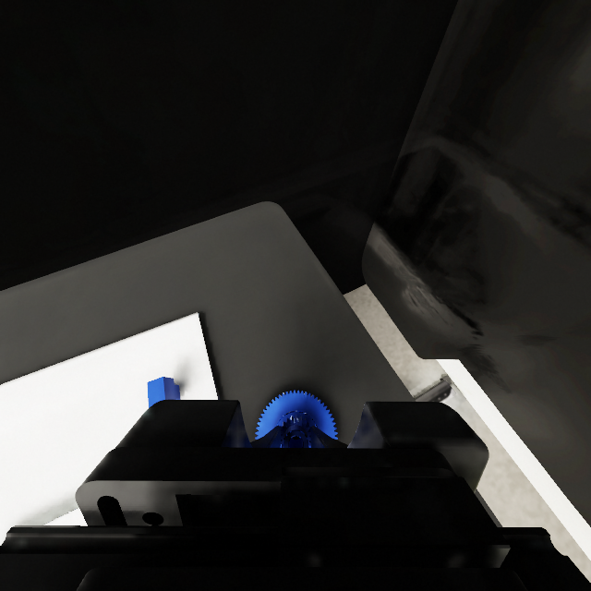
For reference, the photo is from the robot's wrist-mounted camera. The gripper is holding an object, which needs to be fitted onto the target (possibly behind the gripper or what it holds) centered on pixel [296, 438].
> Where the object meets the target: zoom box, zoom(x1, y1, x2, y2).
zoom(230, 370, 350, 490)
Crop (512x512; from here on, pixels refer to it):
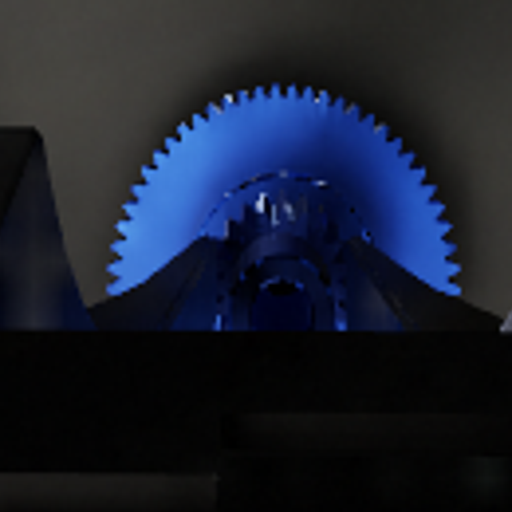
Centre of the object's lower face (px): [280, 266]
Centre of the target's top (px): [283, 288]
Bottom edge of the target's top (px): [283, 415]
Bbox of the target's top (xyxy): [183, 174, 383, 415]
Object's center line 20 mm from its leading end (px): [281, 315]
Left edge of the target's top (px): [183, 288]
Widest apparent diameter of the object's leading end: 154 px
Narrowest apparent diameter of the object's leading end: 134 px
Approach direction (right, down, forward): [0.00, 0.45, 0.89]
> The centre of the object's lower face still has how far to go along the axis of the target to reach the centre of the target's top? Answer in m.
Hard to tell from nearly end-on: roughly 0.000 to 0.007 m. A look from the side would help.
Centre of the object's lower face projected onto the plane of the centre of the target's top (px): [280, 263]
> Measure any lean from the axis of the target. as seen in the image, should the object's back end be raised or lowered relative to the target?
it should be raised.
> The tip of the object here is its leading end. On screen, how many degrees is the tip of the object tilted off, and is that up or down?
10°, up
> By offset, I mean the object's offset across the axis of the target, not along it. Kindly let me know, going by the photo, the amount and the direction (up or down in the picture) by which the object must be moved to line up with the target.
Down, 4 mm
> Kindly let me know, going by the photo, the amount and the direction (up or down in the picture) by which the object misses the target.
Up, 4 mm
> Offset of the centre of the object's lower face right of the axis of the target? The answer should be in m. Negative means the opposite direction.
-0.001
